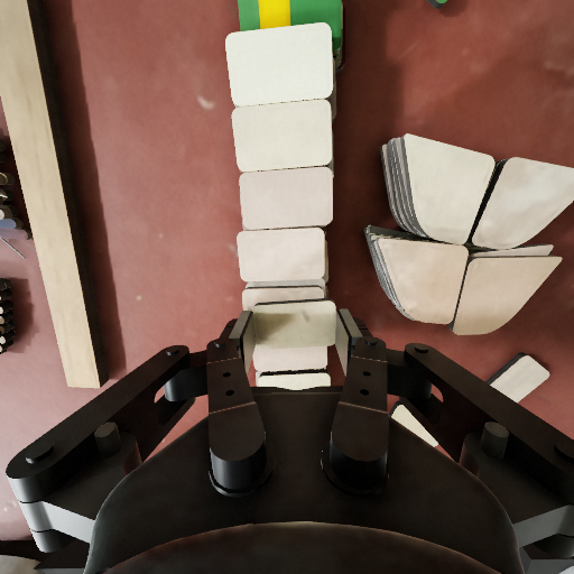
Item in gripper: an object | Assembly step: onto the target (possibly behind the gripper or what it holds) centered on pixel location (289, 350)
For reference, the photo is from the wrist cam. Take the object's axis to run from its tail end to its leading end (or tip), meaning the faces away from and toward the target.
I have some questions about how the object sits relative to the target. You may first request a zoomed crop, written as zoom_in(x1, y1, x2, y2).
zoom_in(200, 250, 390, 440)
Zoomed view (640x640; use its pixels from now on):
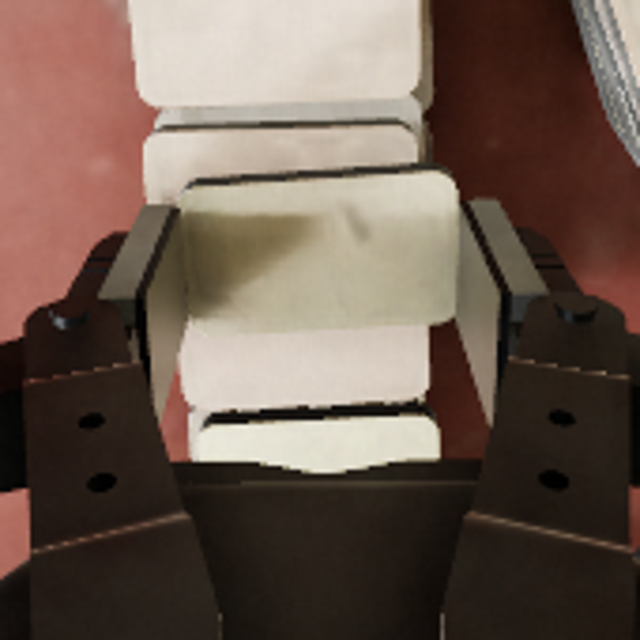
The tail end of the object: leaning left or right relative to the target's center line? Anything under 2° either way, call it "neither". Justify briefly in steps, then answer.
Leading end at [320, 245]
10 mm back along its center line: [320, 271]
If it were straight, that would be at [320, 270]
The difference has a component of 0.2 px right
At about 6.0 px/mm, that's 0.2 / 6.0 = 0.0 mm
Its tail end leans asin(0.0 / 10) = 0° that way
So: neither
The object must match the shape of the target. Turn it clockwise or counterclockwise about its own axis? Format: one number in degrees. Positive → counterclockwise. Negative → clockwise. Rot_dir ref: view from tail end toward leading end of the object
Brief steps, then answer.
Across its leading end, its midline runs from [186, 253] to [454, 236]
Matched to the target, that would run from [186, 253] to [454, 236]
So it's rolled about 0°
So: 0
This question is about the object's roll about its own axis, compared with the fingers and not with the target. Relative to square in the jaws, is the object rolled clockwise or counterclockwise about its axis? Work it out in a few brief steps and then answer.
Across its leading end, its midline runs from [186, 253] to [454, 236]
Square in the fingers, that would run from [186, 246] to [454, 243]
So it's rolled about 3° counterclockwise
So: Counterclockwise
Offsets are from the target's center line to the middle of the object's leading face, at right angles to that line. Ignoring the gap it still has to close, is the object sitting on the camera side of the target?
Yes
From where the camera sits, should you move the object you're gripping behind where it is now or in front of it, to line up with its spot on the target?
Behind
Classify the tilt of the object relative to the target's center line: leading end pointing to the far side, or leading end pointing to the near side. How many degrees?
Near side, 1°
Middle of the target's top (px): [303, 340]
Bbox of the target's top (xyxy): [168, 262, 432, 413]
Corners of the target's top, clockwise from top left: [168, 278], [427, 262], [432, 399], [186, 413]
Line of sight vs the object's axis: 26°
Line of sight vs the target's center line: 30°
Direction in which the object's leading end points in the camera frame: [0.02, -0.31, 0.95]
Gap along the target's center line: 5.3 mm
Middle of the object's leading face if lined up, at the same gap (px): [302, 355]
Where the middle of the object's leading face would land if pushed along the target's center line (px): [319, 232]
